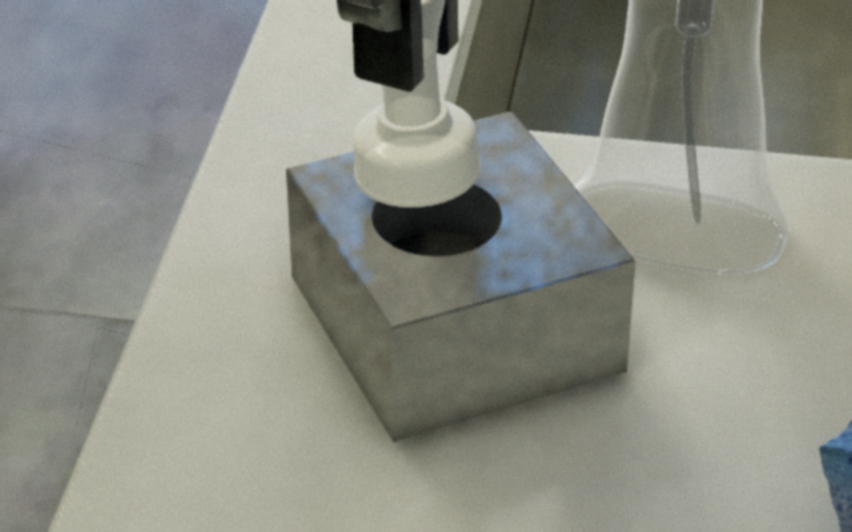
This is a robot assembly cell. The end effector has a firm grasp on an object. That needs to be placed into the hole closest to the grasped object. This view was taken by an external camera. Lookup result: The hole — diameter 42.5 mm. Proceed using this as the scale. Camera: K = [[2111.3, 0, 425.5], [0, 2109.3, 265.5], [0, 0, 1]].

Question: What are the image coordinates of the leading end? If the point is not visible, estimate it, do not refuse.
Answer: [417, 170]

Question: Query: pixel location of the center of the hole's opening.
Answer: [436, 215]

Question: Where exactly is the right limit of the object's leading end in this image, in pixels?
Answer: [480, 166]

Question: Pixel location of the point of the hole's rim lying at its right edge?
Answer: [501, 215]

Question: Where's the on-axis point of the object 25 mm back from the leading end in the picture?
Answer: [412, 107]

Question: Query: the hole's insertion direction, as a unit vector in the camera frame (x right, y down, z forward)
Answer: [0.00, 0.78, 0.63]

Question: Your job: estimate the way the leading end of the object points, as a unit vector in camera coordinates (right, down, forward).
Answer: [0.07, 0.79, 0.61]

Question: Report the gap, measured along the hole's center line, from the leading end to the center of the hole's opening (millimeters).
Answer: 6.9 mm

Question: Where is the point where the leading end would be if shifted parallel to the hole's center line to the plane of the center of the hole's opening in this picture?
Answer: [417, 187]

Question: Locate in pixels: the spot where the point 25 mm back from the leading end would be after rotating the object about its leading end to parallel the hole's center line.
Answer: [417, 108]

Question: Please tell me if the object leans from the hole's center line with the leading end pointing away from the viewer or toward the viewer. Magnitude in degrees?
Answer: toward, 1°

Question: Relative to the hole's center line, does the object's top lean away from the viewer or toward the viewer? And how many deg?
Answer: away, 1°

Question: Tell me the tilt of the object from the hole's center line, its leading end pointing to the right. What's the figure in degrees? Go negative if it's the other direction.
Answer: 4

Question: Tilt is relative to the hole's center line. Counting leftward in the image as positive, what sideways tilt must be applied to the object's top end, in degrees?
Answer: -4°

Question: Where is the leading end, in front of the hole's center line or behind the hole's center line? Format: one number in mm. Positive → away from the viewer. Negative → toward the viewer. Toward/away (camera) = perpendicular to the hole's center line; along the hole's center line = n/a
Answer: 15.6

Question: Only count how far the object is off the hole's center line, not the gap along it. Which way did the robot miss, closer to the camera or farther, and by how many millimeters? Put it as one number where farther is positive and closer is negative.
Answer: +15.6 mm

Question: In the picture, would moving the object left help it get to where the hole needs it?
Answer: No

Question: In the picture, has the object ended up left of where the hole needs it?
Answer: Yes
